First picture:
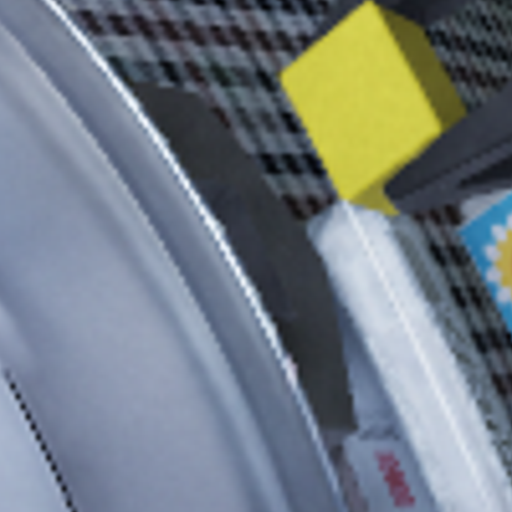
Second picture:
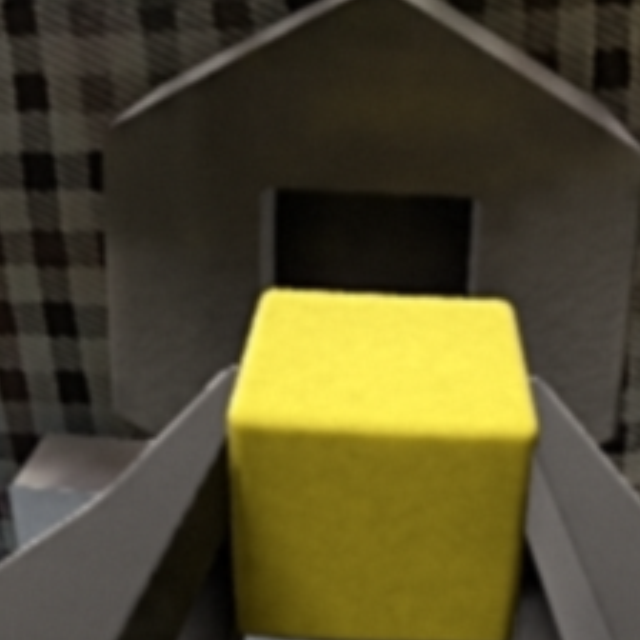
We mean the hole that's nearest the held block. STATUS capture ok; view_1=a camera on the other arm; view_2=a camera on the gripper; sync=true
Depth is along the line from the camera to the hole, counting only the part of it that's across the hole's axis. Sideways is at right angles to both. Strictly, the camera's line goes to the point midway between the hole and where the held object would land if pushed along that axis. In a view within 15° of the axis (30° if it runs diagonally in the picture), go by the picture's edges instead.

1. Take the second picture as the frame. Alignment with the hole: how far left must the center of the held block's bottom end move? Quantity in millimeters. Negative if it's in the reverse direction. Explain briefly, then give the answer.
Leading end at (383, 400), hole at (367, 295)
Gap along the axis ≈ 32.7 mm
Pushed straight in, it lands at (389, 297)
Its miss has a component of 22.3 px right
Scale that way ≈ 7.08 px/mm
Offset = 22.3 / 7.08 = 3.1 mm
Final answer: 3.1
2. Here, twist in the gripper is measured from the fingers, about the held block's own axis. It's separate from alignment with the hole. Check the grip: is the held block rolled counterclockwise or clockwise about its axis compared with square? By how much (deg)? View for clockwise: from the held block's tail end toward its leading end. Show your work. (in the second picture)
Across its leading end, its midline runs from (262, 393) to (503, 404)
Square in the fingers, that would run from (263, 394) to (503, 403)
So it's rolled about 1° clockwise
Final answer: 1° clockwise
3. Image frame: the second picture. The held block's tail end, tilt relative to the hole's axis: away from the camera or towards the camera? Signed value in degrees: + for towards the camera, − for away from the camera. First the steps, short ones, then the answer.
If it were straight, the held block would be seen about 26° from end-on
It's seen about 30° from end-on
Its tail end leans 30 - 26 = 4° away from the camera, so its leading end points towards the camera
Final answer: -4
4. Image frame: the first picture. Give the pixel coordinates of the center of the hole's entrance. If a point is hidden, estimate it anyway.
(233, 247)
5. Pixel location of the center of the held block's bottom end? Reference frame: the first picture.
(335, 148)
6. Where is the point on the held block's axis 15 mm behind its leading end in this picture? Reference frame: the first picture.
(388, 107)
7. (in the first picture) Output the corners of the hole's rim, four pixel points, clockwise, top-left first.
(164, 172), (234, 185), (299, 321), (232, 314)
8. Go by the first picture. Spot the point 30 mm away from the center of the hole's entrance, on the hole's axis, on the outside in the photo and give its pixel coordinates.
(333, 169)
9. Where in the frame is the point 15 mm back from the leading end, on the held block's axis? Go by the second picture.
(378, 473)
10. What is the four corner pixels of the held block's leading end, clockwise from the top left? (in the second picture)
(262, 284), (513, 296), (493, 501), (264, 490)
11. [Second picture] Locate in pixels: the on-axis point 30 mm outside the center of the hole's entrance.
(356, 387)
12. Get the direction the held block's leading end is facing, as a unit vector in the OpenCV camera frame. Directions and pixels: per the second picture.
[0.01, -0.28, 0.96]
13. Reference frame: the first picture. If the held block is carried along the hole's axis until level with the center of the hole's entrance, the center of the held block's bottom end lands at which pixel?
(227, 233)
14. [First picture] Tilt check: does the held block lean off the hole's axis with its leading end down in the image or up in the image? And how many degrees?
1° up
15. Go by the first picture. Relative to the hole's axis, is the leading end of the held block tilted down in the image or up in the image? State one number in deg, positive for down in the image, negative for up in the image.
-1
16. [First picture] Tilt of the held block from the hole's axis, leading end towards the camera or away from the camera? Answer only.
towards
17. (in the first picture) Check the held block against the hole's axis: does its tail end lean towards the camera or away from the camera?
away
